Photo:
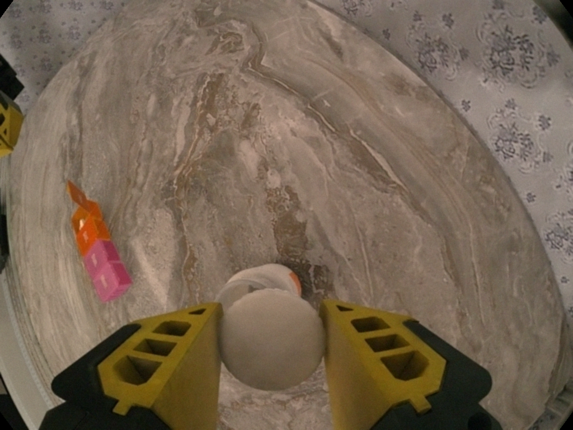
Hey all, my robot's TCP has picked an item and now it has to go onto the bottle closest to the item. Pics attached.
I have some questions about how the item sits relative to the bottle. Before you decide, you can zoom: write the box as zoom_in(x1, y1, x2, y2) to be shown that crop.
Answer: zoom_in(180, 210, 390, 420)
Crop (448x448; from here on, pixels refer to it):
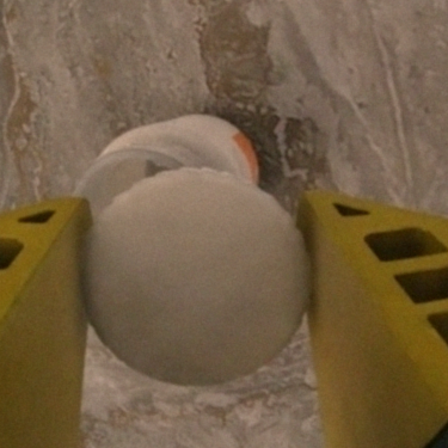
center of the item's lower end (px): [195, 267]
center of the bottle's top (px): [139, 224]
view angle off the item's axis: 11.6°
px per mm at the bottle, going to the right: 4.2
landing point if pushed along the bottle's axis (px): [205, 249]

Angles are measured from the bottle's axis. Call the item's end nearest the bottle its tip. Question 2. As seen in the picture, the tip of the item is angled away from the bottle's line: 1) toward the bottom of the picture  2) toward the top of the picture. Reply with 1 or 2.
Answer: 1

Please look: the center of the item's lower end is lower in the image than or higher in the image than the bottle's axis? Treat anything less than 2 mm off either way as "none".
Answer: lower

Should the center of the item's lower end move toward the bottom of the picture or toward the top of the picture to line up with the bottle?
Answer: up
